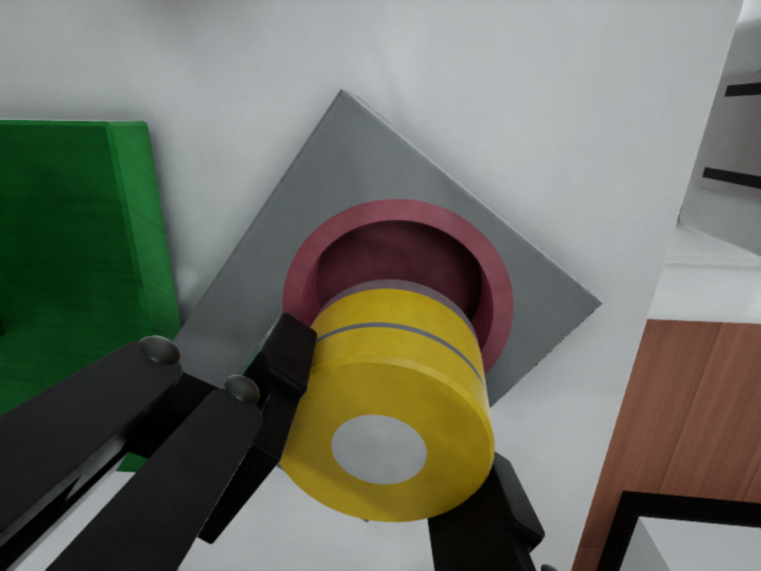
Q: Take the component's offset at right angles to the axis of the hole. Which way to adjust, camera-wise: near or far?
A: Near.
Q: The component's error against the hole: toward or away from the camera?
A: Away
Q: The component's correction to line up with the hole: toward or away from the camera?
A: Toward
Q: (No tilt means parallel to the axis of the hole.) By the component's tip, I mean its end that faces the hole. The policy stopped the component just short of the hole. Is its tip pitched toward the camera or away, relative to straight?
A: Its tip is pitched toward the camera.
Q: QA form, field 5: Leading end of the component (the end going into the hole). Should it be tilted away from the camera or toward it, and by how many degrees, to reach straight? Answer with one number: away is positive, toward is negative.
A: 6°
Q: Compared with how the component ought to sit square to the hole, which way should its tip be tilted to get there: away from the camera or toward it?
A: Away from the camera
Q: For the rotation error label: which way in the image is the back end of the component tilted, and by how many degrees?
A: Left, 3°
